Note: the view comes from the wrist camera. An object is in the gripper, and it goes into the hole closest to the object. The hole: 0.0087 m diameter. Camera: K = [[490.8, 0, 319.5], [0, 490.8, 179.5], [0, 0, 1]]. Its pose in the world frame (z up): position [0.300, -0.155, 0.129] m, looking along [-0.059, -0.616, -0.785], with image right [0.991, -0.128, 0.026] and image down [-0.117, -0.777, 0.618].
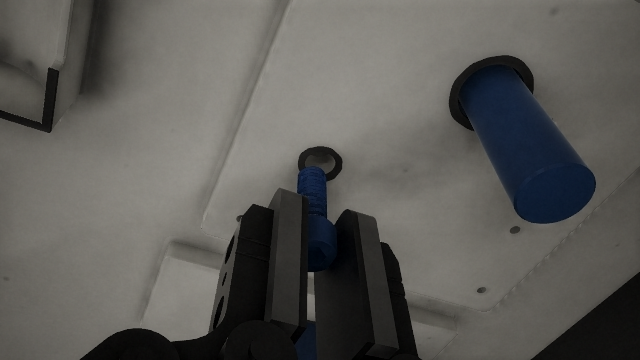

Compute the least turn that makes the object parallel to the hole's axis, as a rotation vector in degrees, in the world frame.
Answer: [-4, 2, 0]
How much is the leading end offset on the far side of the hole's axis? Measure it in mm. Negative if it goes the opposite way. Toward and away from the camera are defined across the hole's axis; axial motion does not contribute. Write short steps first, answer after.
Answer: Leading end at [311, 177], hole at [320, 164]
Gap along the axis ≈ 5.8 mm
Pushed straight in, it lands at [311, 164]
Its miss has a component of 0.3 px toward the camera
Scale that way ≈ 2.83 px/mm
Offset = 0.3 / 2.83 = 0.1 mm
Final answer: -0.1
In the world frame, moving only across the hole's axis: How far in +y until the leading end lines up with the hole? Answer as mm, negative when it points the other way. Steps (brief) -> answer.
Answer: Move right ≈ 2.4 mm, along [0.99, -0.11, 0.00]
Move away from the camera ≈ 0.1 mm, along [-0.11, -0.99, 0.00]
y: 2.4 × -0.11 + 0.1 × -0.99 = -0.4 mm
Final answer: -0.4
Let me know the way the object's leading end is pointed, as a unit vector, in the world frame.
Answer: [0.03, 0.07, -1.00]
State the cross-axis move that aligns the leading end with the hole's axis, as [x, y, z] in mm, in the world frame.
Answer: [2.4, -0.4, 0.0]
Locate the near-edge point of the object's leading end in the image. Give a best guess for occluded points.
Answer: [311, 166]
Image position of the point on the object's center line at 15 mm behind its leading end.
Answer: [311, 216]
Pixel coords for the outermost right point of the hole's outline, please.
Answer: [335, 164]
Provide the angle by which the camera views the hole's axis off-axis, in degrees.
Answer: 36 degrees
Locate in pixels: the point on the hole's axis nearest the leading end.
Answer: [320, 177]
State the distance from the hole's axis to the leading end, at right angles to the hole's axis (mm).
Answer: 2.4 mm
